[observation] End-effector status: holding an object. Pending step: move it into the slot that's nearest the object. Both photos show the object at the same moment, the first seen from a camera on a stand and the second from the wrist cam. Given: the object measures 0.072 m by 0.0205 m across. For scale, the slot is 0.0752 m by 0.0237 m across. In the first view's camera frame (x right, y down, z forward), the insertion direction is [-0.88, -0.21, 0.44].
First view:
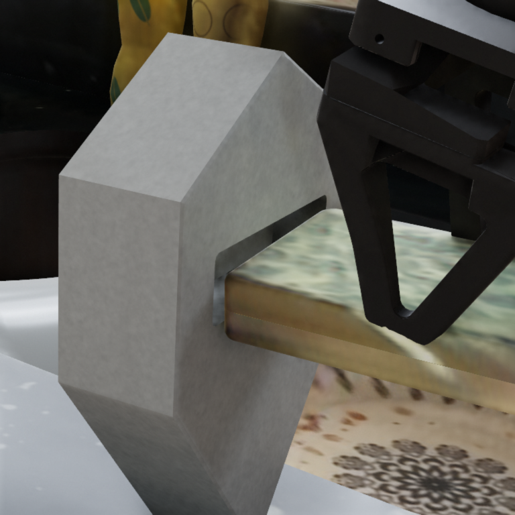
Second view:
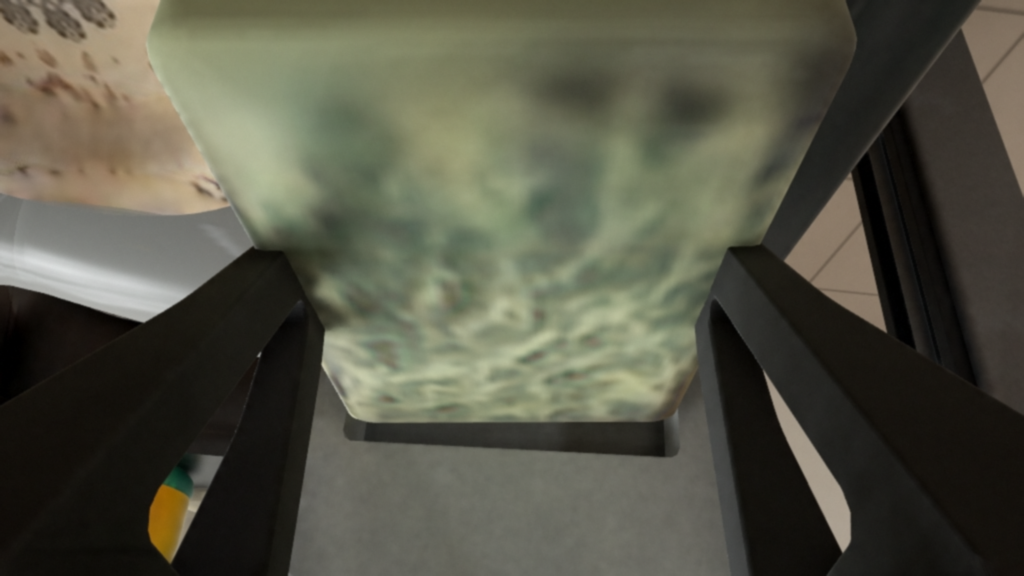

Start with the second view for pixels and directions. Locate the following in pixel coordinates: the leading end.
(512, 382)

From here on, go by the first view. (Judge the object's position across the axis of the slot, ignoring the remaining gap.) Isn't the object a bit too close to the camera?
No

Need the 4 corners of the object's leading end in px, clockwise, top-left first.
(220, 275), (323, 206), (322, 261), (220, 335)

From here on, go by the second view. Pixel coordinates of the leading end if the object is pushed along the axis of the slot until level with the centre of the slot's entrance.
(512, 384)

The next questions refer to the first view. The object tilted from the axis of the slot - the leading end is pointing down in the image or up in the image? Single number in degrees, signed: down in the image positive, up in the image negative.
0

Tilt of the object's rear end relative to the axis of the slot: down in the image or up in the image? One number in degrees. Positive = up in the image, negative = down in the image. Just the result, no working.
0

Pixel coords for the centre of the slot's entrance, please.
(273, 256)

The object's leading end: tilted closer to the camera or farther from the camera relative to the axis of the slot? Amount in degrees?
Farther, 1°

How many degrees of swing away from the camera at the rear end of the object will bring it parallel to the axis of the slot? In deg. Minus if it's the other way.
1

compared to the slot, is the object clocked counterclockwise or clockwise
counterclockwise

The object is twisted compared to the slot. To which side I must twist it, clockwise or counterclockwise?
Clockwise

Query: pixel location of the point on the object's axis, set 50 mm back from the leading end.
(418, 301)

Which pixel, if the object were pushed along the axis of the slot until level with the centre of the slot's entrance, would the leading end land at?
(272, 267)

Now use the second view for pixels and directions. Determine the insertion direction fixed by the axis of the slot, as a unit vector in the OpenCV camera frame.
[0.02, 0.51, 0.86]

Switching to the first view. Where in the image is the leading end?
(274, 267)

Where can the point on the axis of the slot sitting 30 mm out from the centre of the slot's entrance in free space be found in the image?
(357, 277)

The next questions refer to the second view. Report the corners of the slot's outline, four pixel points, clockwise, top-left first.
(358, 345), (675, 359), (680, 458), (341, 440)

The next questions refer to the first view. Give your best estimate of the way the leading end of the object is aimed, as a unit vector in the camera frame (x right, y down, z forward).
[-0.87, -0.20, 0.45]

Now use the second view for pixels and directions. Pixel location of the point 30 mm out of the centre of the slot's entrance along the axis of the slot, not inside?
(508, 339)

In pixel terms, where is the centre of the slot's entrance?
(512, 398)

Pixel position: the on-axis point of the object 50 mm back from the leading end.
(508, 269)

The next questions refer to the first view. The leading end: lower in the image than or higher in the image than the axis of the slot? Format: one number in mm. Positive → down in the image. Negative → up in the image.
3.3

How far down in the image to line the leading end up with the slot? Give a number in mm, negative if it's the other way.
-3.3
